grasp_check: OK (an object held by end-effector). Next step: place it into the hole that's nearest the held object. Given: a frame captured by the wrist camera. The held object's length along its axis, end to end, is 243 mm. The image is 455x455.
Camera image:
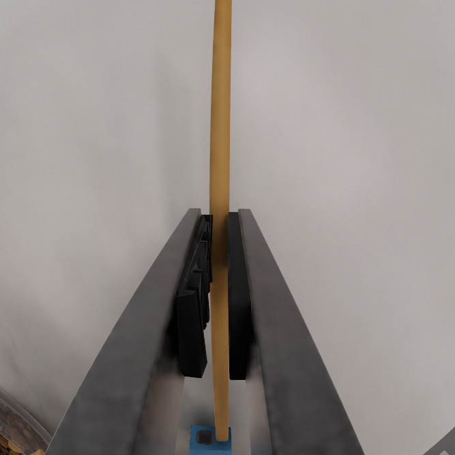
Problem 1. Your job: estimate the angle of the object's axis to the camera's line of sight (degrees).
29.5

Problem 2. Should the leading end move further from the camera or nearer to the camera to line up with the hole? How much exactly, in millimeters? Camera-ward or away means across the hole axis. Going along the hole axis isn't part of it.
0.3 mm nearer

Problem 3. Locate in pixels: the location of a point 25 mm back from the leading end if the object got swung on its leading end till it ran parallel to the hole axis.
[224, 416]

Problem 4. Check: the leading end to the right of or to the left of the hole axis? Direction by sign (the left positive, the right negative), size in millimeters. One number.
-9.7

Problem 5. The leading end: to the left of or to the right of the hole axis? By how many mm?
9.7 mm right

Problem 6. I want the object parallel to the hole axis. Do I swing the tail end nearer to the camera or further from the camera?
nearer

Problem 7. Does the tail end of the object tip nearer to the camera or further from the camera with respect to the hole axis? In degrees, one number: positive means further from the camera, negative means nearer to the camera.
+1.8

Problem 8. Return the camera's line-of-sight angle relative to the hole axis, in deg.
27.4

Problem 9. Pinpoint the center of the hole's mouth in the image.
[205, 437]

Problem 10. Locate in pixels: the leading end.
[222, 437]

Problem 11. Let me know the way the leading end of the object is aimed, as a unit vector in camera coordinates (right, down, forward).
[-0.02, 0.96, 0.26]
